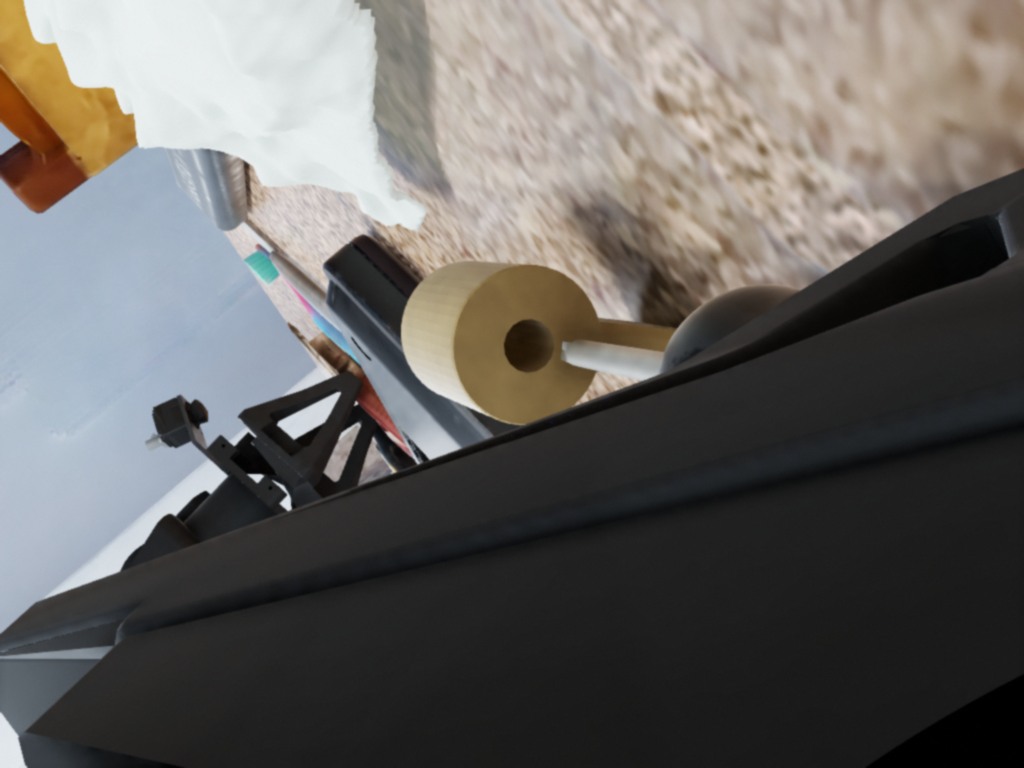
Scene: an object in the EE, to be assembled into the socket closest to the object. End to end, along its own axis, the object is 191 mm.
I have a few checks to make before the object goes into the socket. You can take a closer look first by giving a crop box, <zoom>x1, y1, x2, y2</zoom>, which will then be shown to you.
<zoom>480, 250, 700, 470</zoom>
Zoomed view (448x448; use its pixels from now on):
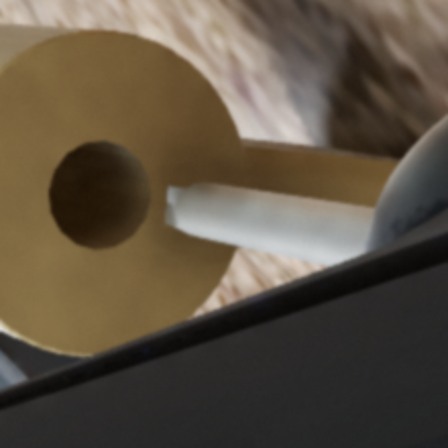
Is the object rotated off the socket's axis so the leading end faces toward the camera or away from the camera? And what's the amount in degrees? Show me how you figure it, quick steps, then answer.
If it were straight, the object would be seen about 23° from end-on
It's seen about 17° from end-on
Its back end leans 23 - 17 = 6° toward the camera, so its leading end points away from the camera
Final answer: 6° away
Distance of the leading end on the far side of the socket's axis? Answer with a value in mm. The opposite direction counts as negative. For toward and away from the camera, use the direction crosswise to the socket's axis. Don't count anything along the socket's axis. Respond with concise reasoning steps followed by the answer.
Leading end at (171, 203), socket at (100, 195)
Gap along the axis ≈ 1.9 mm
Pushed straight in, it lands at (163, 202)
Its miss has a component of 63.6 px away from the camera
Scale that way ≈ 9.71 px/mm
Offset = 63.6 / 9.71 = 6.5 mm
Final answer: 6.5
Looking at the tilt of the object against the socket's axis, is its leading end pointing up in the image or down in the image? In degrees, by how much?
1° down
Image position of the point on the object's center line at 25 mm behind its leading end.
(253, 218)
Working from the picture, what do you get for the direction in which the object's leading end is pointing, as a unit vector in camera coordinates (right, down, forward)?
[-0.24, -0.08, 0.97]
